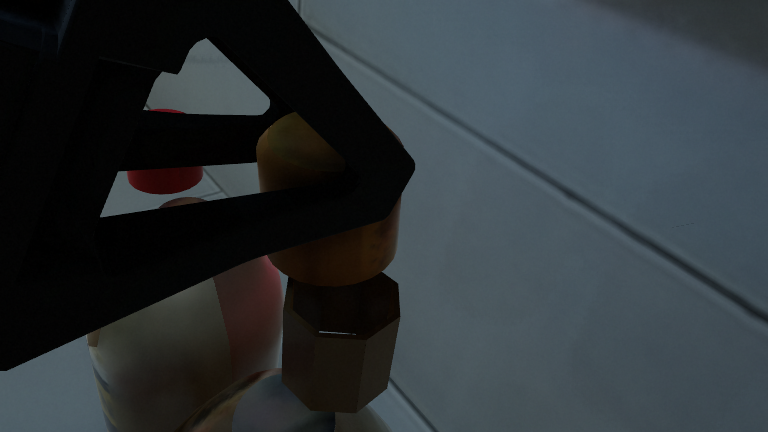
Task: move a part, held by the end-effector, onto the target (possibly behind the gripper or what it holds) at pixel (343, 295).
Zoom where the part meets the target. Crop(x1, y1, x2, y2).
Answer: crop(130, 60, 480, 410)
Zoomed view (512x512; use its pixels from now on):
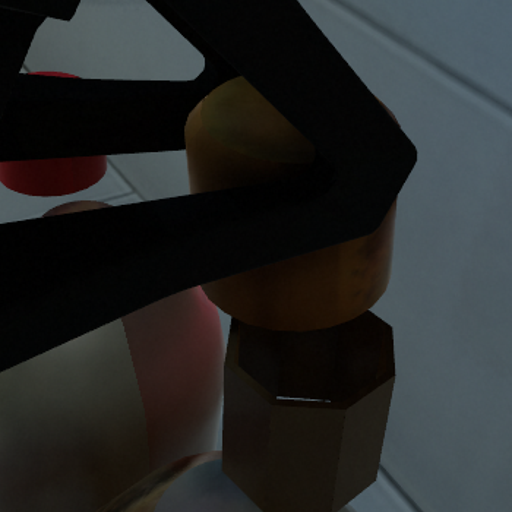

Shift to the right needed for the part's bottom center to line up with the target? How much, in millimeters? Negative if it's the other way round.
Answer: +4.0

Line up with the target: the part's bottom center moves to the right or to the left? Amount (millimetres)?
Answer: right, 4.0 mm

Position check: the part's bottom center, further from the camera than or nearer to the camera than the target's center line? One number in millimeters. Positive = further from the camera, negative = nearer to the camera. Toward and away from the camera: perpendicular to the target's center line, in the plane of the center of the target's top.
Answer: +15.5

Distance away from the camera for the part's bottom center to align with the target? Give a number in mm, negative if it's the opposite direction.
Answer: -15.5
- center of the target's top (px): (311, 344)
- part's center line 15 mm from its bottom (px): (296, 190)
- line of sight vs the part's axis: 51 deg
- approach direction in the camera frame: [-0.11, 0.80, 0.58]
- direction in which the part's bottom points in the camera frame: [-0.07, 0.80, 0.60]
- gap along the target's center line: 4.1 mm
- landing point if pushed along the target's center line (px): (293, 280)
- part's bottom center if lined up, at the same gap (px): (313, 326)
